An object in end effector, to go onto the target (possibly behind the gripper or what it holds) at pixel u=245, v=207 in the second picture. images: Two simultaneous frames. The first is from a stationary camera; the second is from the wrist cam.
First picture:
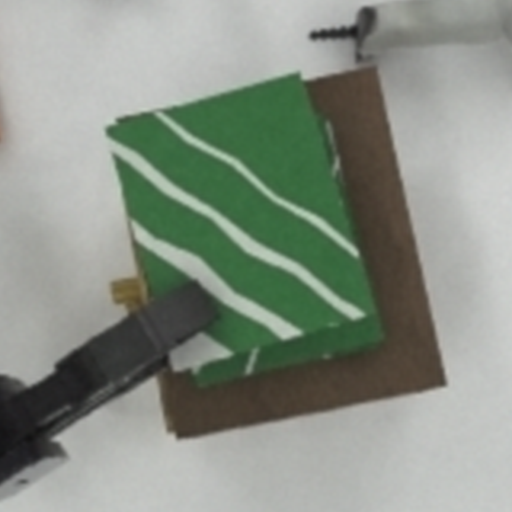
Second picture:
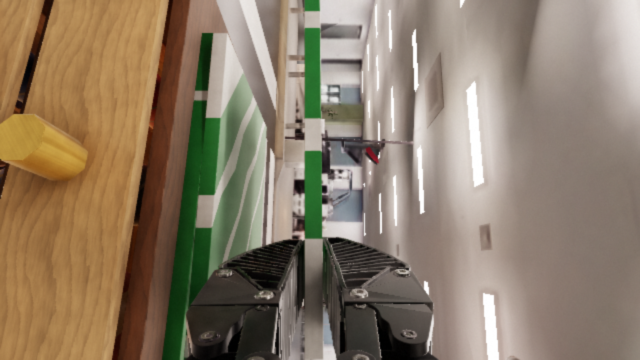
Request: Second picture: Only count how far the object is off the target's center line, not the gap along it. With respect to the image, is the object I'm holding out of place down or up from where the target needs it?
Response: up
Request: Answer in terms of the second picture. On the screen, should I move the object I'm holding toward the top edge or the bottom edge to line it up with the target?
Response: bottom
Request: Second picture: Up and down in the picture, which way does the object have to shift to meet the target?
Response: Down
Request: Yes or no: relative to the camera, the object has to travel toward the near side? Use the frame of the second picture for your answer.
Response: No
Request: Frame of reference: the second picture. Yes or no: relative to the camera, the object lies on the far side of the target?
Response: No
